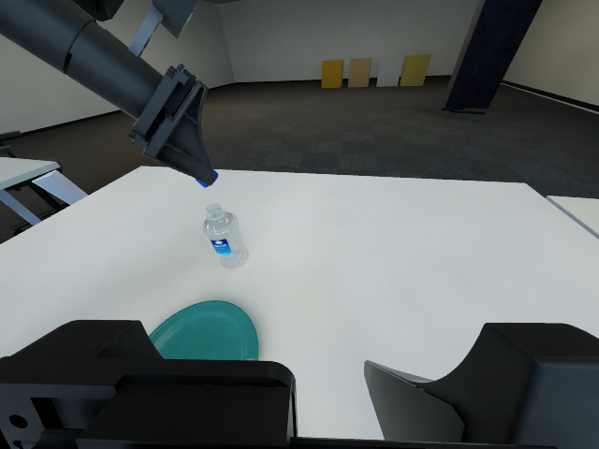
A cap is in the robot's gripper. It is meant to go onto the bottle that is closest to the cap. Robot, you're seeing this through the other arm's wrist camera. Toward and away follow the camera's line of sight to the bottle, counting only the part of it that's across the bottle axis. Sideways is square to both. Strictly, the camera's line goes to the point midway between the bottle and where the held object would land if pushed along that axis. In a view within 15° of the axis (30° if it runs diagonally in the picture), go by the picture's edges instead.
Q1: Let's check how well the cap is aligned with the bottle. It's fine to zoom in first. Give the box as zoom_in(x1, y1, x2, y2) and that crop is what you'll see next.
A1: zoom_in(160, 150, 260, 250)
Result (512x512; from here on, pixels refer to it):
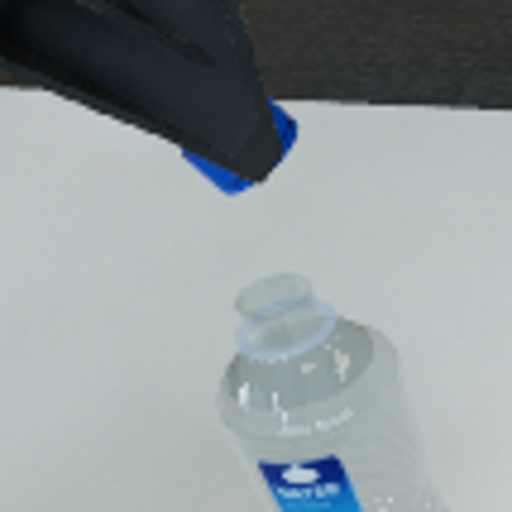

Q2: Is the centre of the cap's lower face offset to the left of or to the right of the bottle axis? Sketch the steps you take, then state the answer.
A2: Leading end at [259, 157], bottle at [273, 294]
Gap along the axis ≈ 42.3 mm
Pushed straight on, it lands at [305, 274]
Its miss has a component of 38.1 px right
Scale that way ≈ 3.31 px/mm
Offset = 38.1 / 3.31 = 11.5 mm
=> right

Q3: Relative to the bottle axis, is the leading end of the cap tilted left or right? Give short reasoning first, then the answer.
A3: Leading end at [259, 157]
10 mm back along its center line: [233, 133]
If it were straight, that would be at [247, 126]
The difference has a component of 16.3 px left
At about 3.66 px/mm, that's 16.3 / 3.66 = 4.5 mm
Its top leans asin(4.5 / 10) = 27° that way, so its leading end points right
=> right

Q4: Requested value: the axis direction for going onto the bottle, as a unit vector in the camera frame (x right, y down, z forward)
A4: [0.05, 0.75, 0.66]
